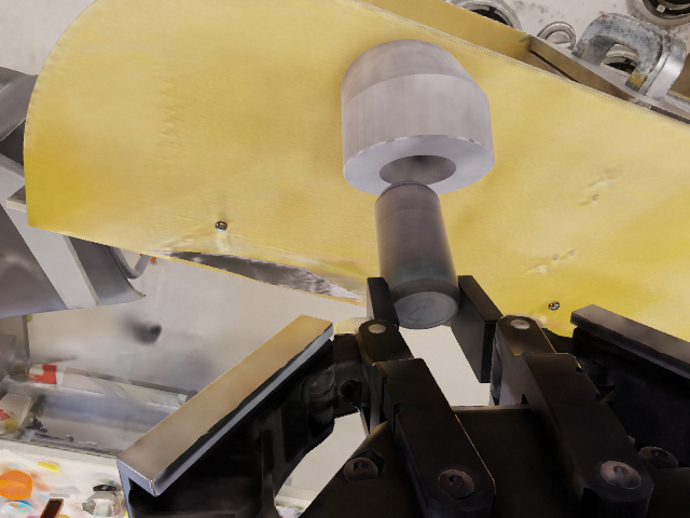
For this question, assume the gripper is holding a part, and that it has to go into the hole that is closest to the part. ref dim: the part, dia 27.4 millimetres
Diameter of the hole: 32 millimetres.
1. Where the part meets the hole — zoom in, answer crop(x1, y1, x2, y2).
crop(250, 100, 520, 370)
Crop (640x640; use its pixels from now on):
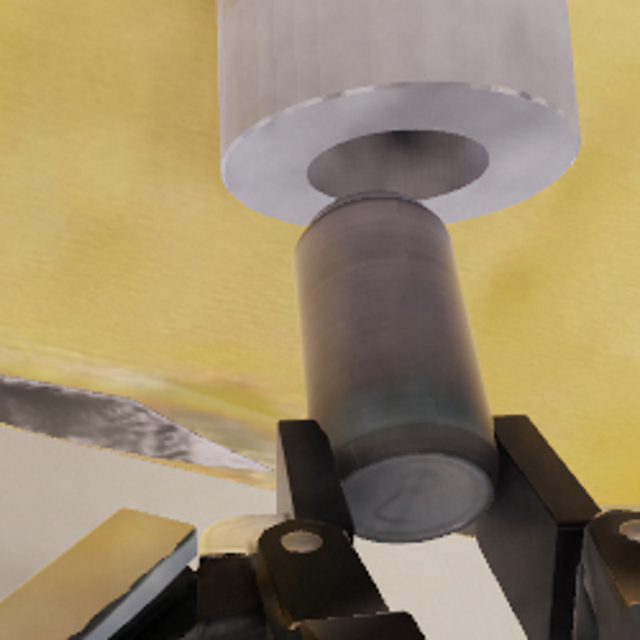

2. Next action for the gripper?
Swing the part's tail end 5° left and 27° away from the camera, pivoting on its leading end. Shift the part 0.55 cm right. Then slide it straight in.

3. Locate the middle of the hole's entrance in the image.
[397, 169]

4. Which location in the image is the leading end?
[369, 242]

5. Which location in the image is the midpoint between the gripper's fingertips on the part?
[398, 465]

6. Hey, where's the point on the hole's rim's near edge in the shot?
[396, 130]

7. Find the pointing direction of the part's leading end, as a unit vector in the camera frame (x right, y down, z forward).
[-0.03, -0.76, 0.65]

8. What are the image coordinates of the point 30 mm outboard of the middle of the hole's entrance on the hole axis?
[406, 333]

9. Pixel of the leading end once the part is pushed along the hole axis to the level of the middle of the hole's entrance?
[365, 173]

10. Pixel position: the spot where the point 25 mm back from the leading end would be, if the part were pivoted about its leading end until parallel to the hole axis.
[376, 381]
